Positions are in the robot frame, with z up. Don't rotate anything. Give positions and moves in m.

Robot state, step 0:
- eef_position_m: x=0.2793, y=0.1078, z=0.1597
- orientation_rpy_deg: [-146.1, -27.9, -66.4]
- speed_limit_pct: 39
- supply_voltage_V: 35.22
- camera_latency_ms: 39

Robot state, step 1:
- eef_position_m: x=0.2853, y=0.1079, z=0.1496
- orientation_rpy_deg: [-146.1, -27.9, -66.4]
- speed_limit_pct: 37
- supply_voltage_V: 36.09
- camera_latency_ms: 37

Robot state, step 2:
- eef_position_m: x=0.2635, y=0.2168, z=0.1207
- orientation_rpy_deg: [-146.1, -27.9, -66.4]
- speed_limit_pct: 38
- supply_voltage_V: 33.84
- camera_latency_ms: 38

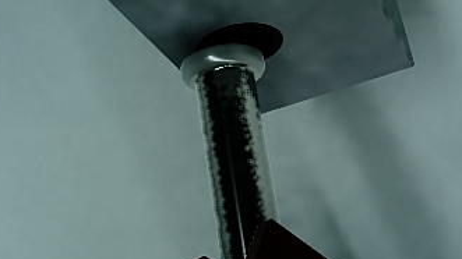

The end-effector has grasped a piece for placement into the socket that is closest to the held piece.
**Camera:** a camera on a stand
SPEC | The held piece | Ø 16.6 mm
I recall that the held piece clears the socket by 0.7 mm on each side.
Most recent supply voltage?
33.84 V
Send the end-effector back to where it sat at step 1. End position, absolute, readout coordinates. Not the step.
x=0.2853, y=0.1079, z=0.1496
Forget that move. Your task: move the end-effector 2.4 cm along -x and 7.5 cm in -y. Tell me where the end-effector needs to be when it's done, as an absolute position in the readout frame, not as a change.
x=0.2395, y=0.1418, z=0.1207
